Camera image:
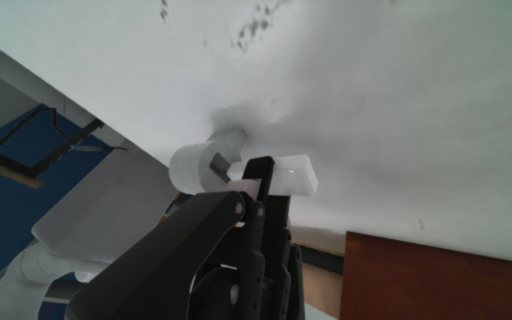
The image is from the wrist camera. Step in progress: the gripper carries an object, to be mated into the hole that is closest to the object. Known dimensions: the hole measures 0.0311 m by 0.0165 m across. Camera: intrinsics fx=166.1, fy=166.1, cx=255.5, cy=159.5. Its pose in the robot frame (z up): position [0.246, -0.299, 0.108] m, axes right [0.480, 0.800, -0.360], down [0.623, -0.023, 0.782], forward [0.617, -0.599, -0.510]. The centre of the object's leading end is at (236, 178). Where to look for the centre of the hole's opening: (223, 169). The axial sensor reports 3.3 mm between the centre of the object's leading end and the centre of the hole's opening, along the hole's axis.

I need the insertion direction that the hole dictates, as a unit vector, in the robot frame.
[0.00, -1.00, 0.00]

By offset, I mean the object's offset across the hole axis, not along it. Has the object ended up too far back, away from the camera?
Yes

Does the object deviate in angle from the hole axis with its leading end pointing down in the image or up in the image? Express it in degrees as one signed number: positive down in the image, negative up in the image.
4

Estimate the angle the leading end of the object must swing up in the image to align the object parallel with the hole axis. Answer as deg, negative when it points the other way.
4

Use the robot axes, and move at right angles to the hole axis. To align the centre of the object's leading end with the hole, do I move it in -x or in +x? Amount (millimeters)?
-x, 15.9 mm

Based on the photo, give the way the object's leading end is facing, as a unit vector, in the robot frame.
[0.03, -1.00, 0.06]

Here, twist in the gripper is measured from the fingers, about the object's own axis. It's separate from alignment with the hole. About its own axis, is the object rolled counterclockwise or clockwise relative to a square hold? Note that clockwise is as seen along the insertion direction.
Clockwise

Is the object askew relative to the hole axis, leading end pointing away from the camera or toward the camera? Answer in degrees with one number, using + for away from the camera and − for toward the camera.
0

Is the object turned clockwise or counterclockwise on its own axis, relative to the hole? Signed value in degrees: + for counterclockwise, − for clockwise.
-9

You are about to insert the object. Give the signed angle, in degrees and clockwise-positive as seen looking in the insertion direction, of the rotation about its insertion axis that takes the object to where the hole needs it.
-9°
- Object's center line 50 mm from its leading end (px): (285, 176)
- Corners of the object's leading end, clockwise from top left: (232, 161), (247, 182), (241, 194), (224, 173)
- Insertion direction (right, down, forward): [-0.80, 0.02, 0.60]
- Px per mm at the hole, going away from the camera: 0.8
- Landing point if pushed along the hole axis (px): (234, 178)
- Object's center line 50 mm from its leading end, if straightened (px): (284, 181)
